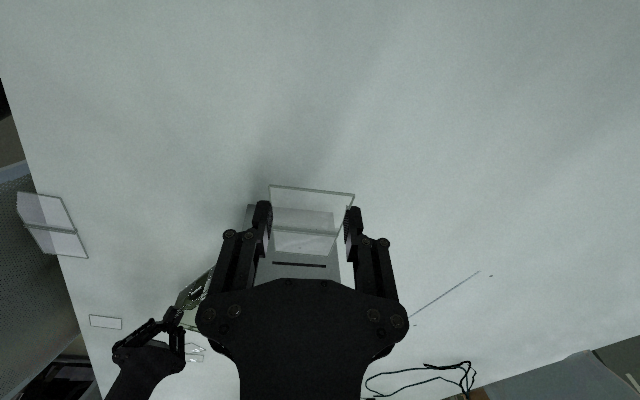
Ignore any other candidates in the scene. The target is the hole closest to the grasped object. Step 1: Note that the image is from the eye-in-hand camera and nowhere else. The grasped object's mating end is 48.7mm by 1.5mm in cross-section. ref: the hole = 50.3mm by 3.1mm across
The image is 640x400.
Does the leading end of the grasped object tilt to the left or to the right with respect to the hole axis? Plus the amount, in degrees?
Right, 1°

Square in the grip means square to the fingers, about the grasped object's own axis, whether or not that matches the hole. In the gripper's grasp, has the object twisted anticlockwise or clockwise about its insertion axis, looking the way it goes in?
Clockwise

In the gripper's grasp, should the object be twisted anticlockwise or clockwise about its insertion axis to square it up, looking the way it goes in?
Anticlockwise

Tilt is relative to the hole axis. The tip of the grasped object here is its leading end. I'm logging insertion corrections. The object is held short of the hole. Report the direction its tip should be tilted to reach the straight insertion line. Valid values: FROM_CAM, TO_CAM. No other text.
TO_CAM

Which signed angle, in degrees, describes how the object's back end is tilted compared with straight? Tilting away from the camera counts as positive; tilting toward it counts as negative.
-18°
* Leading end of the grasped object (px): [302, 253]
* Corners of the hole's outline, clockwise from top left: [272, 261], [325, 265], [326, 267], [272, 264]
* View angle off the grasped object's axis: 19°
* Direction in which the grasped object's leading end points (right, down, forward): [-0.11, 0.50, 0.86]
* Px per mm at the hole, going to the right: 1.1
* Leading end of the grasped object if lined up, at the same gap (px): [301, 256]
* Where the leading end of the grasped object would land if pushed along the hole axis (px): [299, 262]
